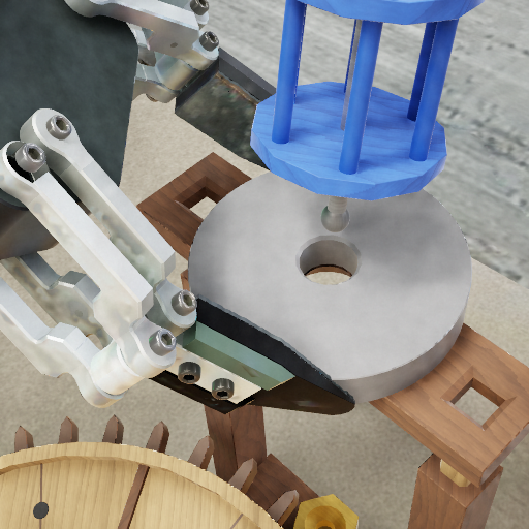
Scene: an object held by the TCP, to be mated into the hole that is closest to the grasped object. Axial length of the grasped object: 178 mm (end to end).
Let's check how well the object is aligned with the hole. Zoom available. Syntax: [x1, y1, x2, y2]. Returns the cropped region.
[230, 120, 430, 320]
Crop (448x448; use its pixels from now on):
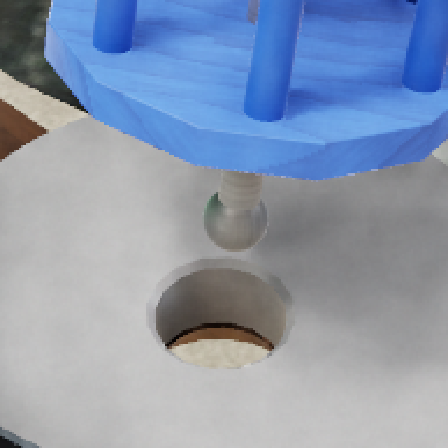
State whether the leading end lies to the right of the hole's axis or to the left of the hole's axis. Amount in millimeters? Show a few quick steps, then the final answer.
Leading end at (231, 245), hole at (220, 313)
Gap along the axis ≈ 11.4 mm
Pushed straight in, it lands at (230, 306)
Its miss has a component of 9.4 px to the right
Scale that way ≈ 7.96 px/mm
Offset = 9.4 / 7.96 = 1.2 mm
Answer: 1.2 mm right
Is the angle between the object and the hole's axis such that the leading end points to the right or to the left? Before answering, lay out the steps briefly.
Leading end at (231, 245)
20 mm back along its center line: (253, 107)
If it were straight, that would be at (233, 128)
The difference has a component of 20.4 px to the right
At about 8.7 px/mm, that's 20.4 / 8.7 = 2.3 mm
Its back end leans asin(2.3 / 20) = 7° that way, so its leading end points to the left
Answer: Left
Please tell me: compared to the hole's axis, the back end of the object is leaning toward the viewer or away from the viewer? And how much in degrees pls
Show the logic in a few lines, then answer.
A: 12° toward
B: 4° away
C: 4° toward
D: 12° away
If it were straight, the object would be seen about 42° from end-on
It's seen about 54° from end-on
Its back end leans 54 - 42 = 12° away from the viewer, so its leading end points toward the viewer
Answer: D
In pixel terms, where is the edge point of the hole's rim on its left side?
(151, 312)
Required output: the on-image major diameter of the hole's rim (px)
136
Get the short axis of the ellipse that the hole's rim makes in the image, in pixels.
103
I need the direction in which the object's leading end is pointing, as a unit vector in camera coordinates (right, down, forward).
[-0.09, 0.78, 0.62]
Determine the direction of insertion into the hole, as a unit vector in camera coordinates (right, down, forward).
[0.04, 0.64, 0.76]
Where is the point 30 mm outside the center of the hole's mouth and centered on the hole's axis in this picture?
(222, 145)
